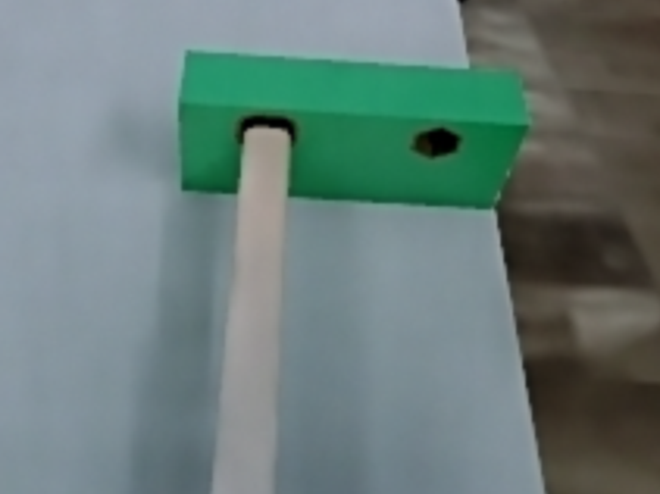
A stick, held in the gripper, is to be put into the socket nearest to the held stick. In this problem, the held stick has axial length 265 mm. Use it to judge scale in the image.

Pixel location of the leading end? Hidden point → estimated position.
(267, 139)
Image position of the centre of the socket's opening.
(266, 132)
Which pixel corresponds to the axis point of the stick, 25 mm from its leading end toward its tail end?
(261, 217)
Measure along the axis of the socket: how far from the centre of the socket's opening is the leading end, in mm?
0.8 mm
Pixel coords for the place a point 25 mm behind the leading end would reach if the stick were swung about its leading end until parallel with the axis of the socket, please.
(262, 217)
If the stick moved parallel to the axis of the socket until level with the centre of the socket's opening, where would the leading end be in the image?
(267, 137)
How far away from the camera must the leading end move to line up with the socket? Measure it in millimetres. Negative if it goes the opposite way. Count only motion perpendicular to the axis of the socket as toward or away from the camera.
-2.4
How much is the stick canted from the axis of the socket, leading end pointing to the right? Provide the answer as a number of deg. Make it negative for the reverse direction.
1
